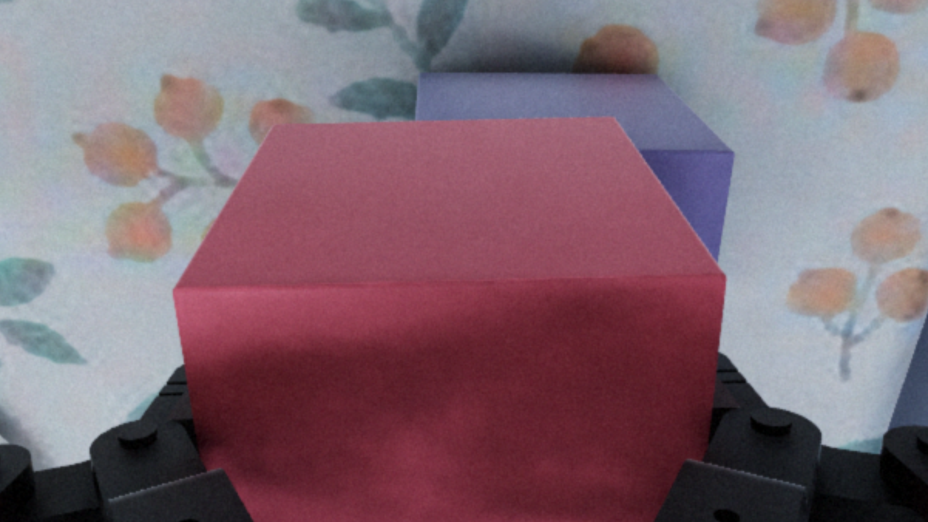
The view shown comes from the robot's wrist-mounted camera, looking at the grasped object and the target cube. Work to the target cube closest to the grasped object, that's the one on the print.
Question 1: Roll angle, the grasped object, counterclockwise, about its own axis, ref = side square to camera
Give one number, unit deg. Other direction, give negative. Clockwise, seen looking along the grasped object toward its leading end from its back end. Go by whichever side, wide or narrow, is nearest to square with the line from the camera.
0

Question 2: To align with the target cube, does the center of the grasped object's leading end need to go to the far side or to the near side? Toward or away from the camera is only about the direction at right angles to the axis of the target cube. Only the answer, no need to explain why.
far side

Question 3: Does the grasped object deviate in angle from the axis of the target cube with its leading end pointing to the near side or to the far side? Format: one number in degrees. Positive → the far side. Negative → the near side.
0

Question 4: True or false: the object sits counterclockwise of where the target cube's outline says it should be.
True.

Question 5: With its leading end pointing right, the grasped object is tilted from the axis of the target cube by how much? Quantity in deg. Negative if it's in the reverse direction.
0

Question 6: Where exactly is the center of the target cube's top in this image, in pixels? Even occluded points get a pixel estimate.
x=563, y=291

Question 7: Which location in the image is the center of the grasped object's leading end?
x=447, y=273

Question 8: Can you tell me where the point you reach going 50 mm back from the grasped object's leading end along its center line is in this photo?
x=451, y=414

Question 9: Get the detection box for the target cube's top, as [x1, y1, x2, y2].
[409, 144, 738, 419]

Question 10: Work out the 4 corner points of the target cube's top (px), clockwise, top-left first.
x=411, y=144, x=738, y=149, x=694, y=419, x=409, y=415

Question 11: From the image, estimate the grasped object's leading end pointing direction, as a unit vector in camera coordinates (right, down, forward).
[0.01, -0.37, 0.93]

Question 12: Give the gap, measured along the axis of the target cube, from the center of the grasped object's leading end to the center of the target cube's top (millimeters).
11 mm

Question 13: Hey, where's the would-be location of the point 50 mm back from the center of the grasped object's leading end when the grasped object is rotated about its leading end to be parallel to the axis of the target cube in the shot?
x=452, y=414

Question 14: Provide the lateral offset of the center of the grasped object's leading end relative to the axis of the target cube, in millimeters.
29 mm
